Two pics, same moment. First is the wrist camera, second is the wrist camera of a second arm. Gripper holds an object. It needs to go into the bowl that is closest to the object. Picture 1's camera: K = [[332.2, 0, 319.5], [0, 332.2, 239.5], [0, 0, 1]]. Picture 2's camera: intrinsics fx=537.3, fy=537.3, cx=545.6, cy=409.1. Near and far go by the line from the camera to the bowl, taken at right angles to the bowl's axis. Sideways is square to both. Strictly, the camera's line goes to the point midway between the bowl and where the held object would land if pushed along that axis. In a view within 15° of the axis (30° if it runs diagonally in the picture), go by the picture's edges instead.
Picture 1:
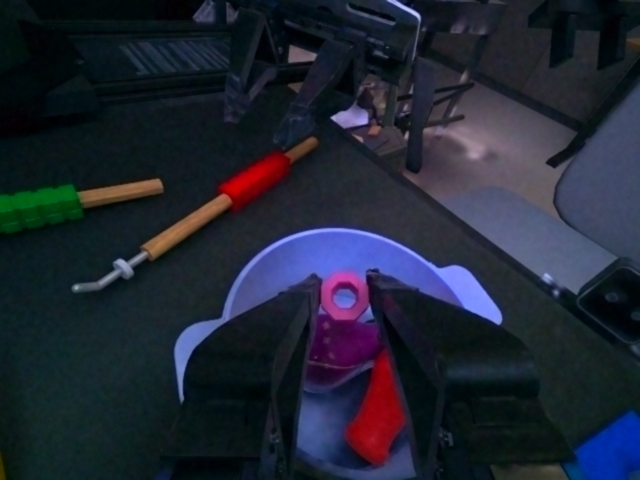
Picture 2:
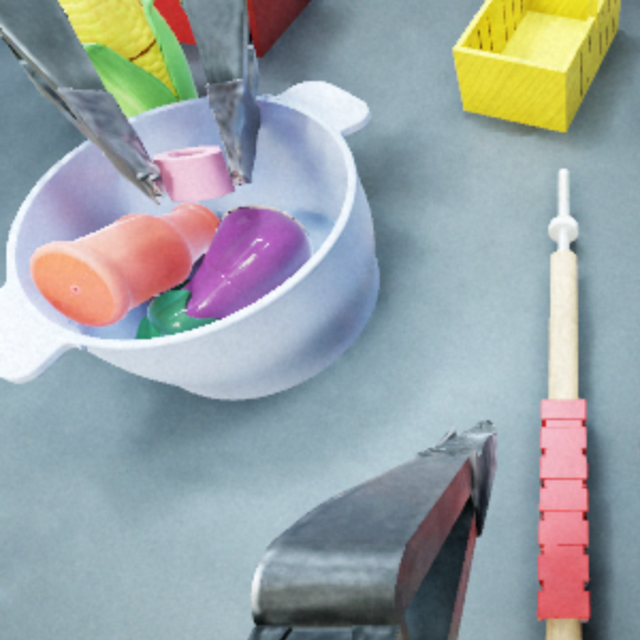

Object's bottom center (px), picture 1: (344, 300)
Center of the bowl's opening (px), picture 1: (359, 320)
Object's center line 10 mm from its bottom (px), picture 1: (344, 296)
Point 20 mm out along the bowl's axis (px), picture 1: (372, 296)
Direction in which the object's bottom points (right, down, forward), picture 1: [0.06, 0.33, 0.94]
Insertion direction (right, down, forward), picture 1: [-0.19, 0.68, 0.71]
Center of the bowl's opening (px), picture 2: (187, 204)
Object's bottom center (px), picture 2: (203, 193)
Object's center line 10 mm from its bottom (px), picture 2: (191, 162)
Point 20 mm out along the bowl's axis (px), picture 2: (147, 157)
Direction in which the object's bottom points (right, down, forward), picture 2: [0.05, 0.80, 0.60]
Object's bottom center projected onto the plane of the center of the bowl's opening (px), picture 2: (213, 206)
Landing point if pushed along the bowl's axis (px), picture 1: (341, 307)
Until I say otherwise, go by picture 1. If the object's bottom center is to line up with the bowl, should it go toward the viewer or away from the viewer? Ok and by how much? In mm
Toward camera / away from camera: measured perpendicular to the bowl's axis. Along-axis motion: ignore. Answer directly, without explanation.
Toward, 2.1 mm
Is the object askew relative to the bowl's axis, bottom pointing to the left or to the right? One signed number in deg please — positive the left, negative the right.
-1.7
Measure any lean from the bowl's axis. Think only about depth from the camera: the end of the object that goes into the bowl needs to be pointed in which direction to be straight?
Toward the camera
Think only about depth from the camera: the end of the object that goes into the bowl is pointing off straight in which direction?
Away from the camera
